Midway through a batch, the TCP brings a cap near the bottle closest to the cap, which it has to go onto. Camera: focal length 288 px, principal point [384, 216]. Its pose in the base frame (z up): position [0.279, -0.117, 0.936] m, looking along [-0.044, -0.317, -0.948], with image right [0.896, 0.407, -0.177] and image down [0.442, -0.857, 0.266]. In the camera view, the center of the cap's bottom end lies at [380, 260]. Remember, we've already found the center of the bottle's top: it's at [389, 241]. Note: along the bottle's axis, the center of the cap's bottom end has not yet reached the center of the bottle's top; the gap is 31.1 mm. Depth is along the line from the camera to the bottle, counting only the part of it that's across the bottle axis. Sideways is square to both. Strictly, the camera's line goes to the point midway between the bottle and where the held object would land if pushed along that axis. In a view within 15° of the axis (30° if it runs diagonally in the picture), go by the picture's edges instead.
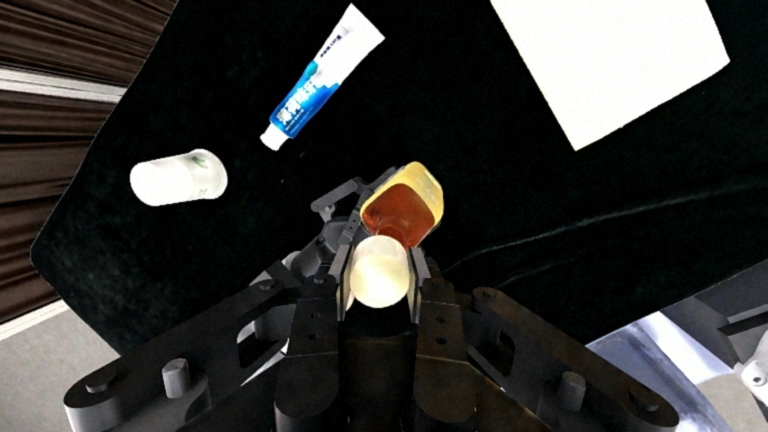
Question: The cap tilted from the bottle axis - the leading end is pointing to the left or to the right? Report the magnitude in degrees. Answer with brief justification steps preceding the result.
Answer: Leading end at [380, 260]
20 mm back along its center line: [380, 277]
If it were straight, that would be at [373, 276]
The difference has a component of 6.5 px to the right
At about 2.0 px/mm, that's 6.5 / 2.0 = 3.2 mm
Its back end leans asin(3.2 / 20) = 9° that way, so its leading end points to the left
Answer: 9° left
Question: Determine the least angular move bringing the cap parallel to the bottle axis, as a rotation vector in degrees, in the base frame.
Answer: [4, -9, 0]
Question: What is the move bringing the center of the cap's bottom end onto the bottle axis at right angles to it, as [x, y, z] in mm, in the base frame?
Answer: [0.1, -0.3, 0.0]
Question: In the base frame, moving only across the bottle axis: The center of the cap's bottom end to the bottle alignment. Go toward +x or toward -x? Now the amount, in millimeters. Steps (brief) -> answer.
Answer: Move to the right ≈ 0.1 mm, along [1.00, 0.03, 0.00]
Move further from the camera ≈ 0.3 mm, along [0.03, -1.00, 0.00]
x: 0.1 × 1.0 + 0.3 × 0.03 = 0.1 mm
Answer: 0.1 mm +x
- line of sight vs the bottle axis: 23°
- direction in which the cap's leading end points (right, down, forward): [0.00, -0.28, 0.96]
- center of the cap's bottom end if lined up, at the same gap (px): [380, 260]
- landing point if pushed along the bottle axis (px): [389, 241]
